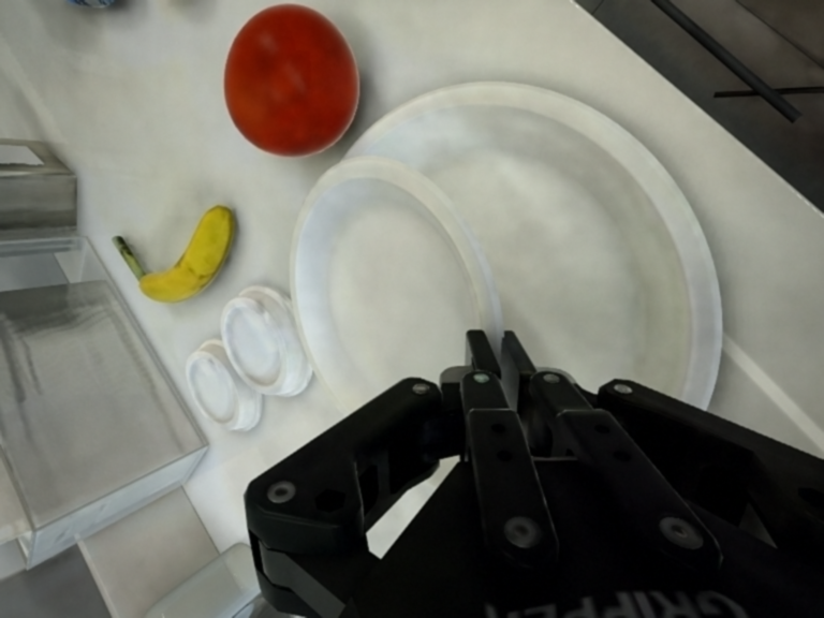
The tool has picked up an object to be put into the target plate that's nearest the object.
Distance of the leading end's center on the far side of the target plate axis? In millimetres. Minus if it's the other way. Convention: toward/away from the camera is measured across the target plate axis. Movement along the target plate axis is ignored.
22.4
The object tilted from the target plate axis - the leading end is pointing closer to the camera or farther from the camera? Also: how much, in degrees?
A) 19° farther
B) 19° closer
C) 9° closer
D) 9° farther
C
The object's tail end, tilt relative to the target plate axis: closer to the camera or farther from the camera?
Farther
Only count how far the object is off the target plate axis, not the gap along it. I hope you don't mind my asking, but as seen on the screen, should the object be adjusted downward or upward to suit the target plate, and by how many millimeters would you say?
Downward, 18.7 mm
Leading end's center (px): [388, 311]
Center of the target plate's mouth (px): [453, 323]
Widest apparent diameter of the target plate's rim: 414 px
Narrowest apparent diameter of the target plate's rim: 360 px
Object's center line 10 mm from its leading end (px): [373, 315]
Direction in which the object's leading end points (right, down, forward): [0.68, -0.23, 0.70]
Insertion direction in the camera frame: [0.56, -0.21, 0.80]
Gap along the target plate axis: 18.5 mm
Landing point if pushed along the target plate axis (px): [408, 304]
